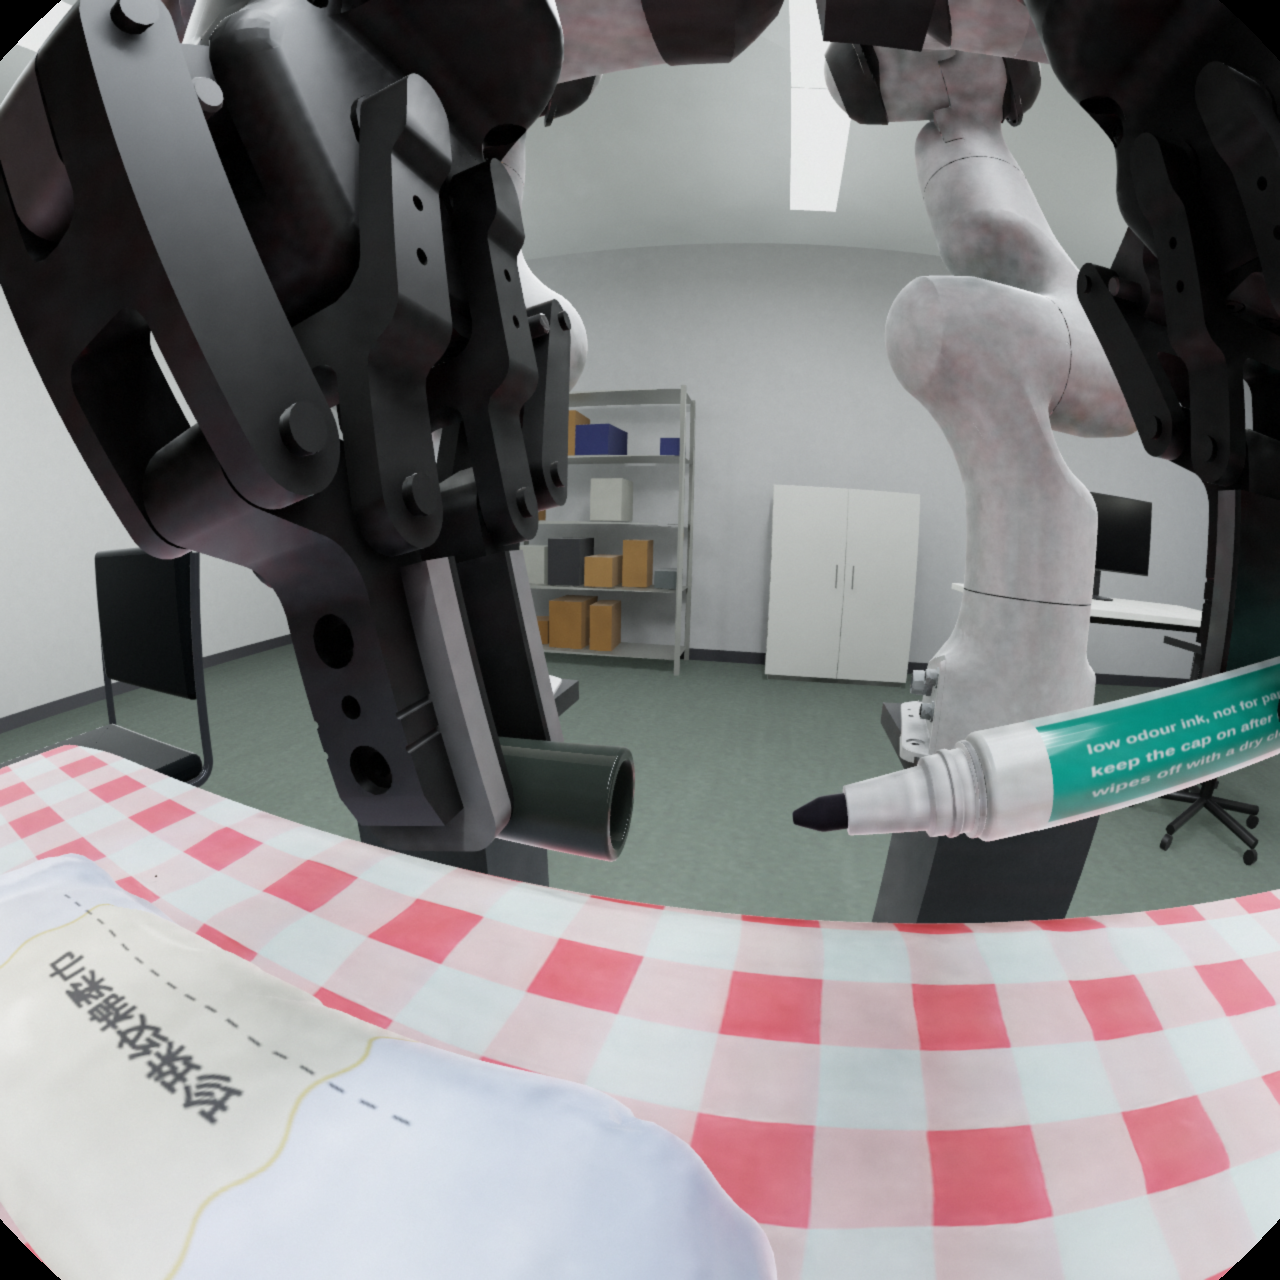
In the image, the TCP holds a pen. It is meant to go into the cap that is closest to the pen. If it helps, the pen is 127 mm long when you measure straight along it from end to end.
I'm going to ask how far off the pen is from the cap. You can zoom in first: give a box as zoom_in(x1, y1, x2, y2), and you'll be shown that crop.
zoom_in(580, 540, 1020, 980)
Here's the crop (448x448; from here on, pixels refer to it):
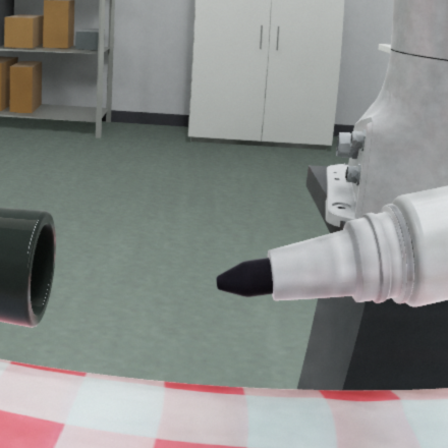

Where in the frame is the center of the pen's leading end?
[216, 283]

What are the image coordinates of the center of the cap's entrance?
[42, 269]

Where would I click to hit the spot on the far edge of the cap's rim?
[51, 270]

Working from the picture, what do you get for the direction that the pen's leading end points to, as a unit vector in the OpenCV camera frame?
[-0.96, 0.15, 0.23]

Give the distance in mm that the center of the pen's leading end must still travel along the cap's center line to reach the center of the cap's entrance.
23.9 mm

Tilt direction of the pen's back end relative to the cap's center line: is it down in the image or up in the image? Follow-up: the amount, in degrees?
up, 11.8 deg

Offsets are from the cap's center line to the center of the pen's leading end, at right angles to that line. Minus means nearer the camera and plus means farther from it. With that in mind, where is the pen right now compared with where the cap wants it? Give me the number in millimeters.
+1.9 mm

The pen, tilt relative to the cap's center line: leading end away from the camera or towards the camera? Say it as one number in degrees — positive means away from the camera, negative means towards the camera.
4.9

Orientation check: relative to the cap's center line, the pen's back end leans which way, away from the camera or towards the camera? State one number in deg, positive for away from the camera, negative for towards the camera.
-4.9
